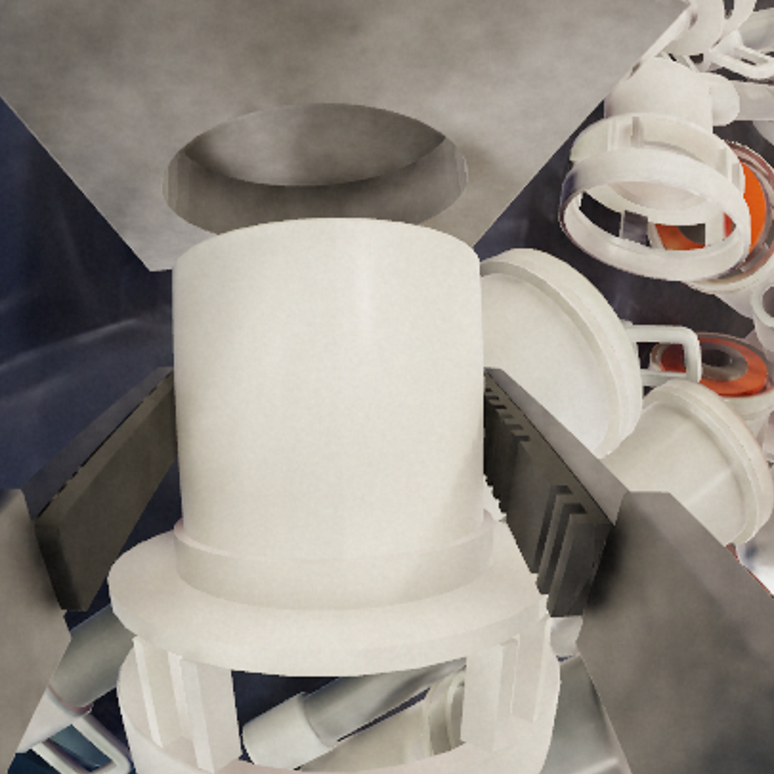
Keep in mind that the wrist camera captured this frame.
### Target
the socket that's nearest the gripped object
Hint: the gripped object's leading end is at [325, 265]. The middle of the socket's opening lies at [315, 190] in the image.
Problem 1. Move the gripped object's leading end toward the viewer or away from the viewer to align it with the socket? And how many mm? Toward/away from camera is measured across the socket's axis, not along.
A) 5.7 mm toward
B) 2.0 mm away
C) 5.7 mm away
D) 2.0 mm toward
C

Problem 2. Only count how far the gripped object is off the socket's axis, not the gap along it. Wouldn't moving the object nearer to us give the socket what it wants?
No

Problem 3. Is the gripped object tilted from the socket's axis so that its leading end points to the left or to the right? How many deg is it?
1 degree right

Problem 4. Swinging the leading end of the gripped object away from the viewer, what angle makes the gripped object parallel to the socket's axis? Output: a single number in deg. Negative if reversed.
5

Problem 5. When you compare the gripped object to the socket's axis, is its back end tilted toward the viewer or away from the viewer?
Away

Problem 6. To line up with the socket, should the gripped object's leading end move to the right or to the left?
Left

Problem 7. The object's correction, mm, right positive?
-1.2 mm
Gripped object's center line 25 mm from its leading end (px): [329, 408]
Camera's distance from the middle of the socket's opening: 10.8 cm
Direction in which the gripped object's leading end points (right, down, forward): [-0.03, -0.99, -0.17]
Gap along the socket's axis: 18.0 mm
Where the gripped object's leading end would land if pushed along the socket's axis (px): [321, 175]
